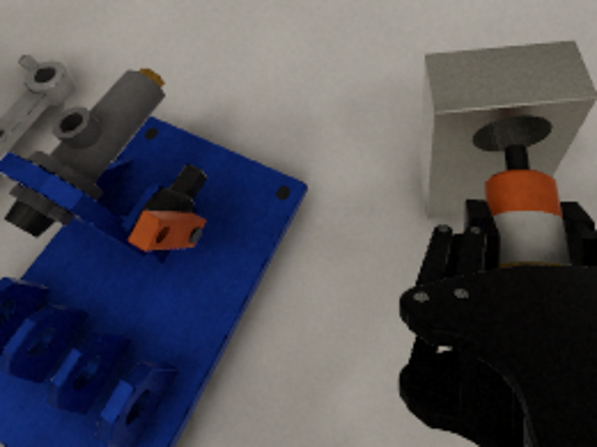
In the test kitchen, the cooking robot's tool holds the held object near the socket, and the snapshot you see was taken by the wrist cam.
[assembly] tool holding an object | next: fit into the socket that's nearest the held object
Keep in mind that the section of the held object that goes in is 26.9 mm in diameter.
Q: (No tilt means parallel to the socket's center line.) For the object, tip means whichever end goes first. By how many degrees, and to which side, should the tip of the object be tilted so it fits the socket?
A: 7.7° to the left
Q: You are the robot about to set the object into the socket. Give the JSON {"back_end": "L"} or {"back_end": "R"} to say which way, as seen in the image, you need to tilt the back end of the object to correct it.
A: {"back_end": "R"}
